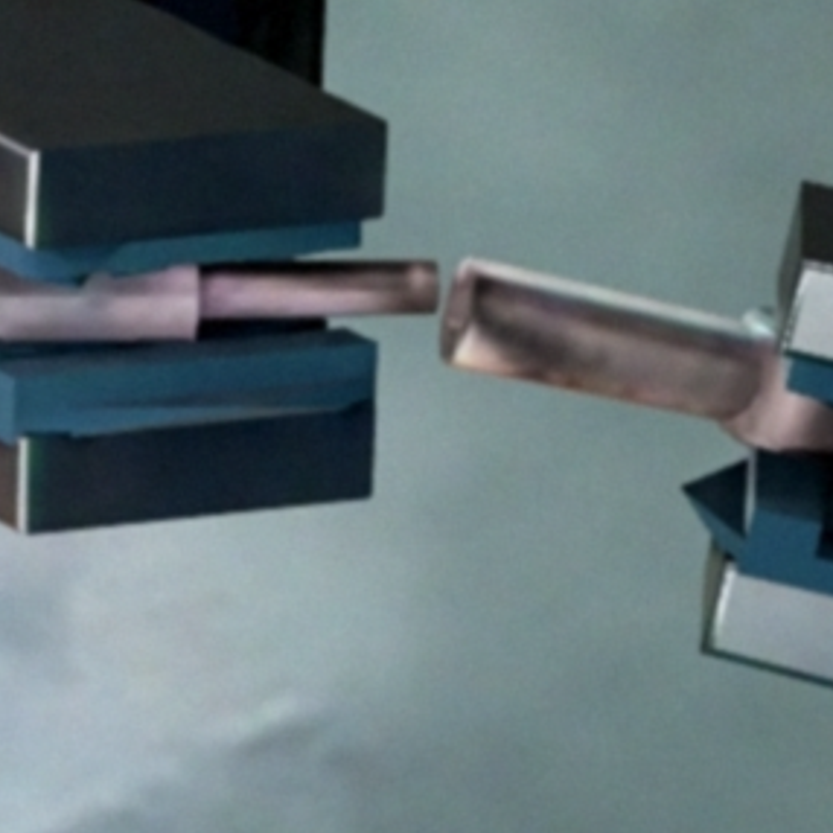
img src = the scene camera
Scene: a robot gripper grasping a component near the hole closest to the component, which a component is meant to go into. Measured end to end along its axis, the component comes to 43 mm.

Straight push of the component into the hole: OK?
No. Tilt the component's rear end 11° up in the image and 3° toward the camera, pivoting on its leading end. Shift the component 1.2 mm down in the image and 3.5 mm toward the camera. Then guide it straight in.
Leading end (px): (440, 287)
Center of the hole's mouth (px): (460, 311)
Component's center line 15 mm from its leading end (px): (186, 289)
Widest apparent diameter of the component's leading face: 54 px
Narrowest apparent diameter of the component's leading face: 9 px
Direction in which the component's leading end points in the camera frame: [1.00, -0.01, 0.08]
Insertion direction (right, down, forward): [0.97, 0.17, 0.14]

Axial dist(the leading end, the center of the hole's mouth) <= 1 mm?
Yes
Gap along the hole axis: 0.6 mm
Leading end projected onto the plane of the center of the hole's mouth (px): (450, 289)
